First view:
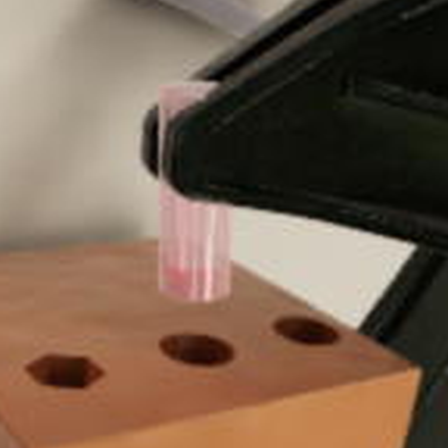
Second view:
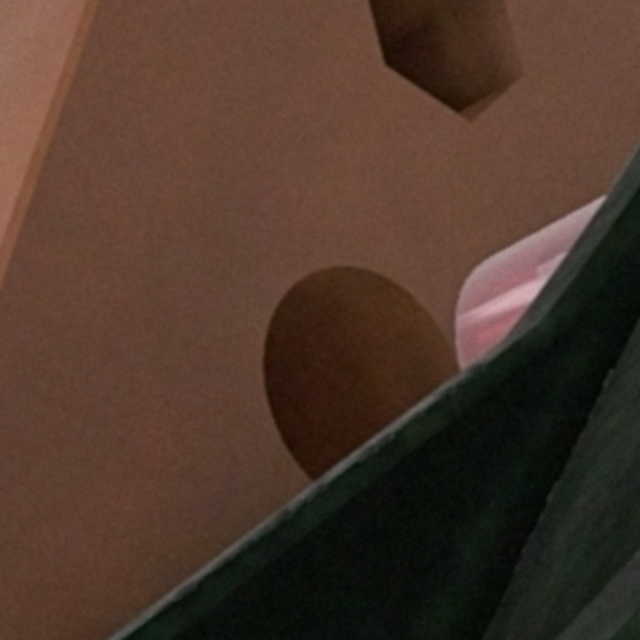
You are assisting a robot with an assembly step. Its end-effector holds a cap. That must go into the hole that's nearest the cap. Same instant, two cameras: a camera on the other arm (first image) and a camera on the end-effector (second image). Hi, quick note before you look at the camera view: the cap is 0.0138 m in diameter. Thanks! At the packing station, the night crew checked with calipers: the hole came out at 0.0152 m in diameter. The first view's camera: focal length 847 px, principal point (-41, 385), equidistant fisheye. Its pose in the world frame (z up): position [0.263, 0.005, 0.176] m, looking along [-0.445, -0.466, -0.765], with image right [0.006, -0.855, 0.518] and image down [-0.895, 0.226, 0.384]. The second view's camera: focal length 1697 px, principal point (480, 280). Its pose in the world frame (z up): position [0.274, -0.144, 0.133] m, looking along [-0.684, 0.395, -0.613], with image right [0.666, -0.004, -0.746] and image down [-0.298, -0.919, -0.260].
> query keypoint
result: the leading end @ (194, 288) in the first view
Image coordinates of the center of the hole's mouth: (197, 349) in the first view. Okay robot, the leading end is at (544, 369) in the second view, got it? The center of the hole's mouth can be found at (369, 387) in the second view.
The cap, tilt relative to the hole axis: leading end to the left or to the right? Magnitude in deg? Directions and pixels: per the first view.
Right, 5°

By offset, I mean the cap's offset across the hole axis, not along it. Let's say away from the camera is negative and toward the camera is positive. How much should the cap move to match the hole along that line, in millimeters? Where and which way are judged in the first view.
+3.3 mm

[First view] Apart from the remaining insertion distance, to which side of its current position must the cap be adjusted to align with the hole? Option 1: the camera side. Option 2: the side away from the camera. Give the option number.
1

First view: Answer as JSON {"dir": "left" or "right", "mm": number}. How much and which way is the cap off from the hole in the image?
{"dir": "left", "mm": 1.9}

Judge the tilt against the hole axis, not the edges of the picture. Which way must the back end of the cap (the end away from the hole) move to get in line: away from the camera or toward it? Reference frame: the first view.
Away from the camera
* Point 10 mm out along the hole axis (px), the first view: (202, 300)
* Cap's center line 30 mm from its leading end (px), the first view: (194, 133)
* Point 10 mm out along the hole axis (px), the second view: (481, 339)
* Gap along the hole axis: 11.1 mm
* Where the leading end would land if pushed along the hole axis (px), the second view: (416, 420)
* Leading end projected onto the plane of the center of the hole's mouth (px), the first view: (188, 341)
